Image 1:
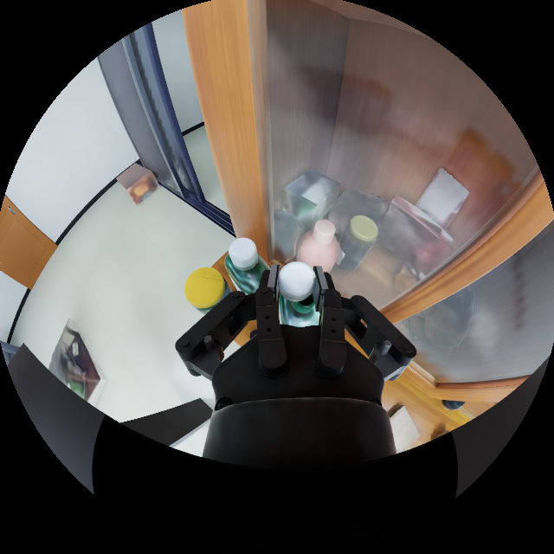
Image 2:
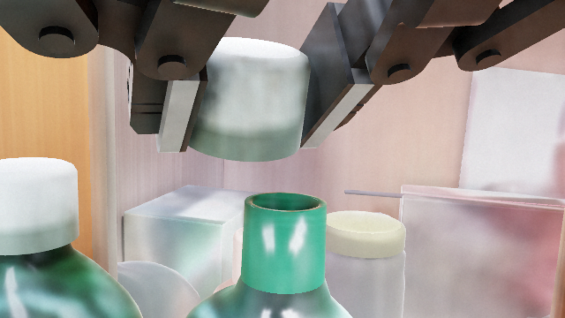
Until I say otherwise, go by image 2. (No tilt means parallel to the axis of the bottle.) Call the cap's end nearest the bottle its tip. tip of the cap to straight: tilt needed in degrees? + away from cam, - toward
-13°

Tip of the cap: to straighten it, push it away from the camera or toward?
Toward

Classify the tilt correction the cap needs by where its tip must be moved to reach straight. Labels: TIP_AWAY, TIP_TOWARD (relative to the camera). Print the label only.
TIP_TOWARD

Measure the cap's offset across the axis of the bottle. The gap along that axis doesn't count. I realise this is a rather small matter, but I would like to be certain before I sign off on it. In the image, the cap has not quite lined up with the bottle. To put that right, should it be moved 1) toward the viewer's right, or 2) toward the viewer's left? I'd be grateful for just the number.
1

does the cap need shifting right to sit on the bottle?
yes

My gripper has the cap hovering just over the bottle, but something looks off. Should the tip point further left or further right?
Further right.

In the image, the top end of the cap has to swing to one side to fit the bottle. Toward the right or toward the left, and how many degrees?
Toward the left, 4°
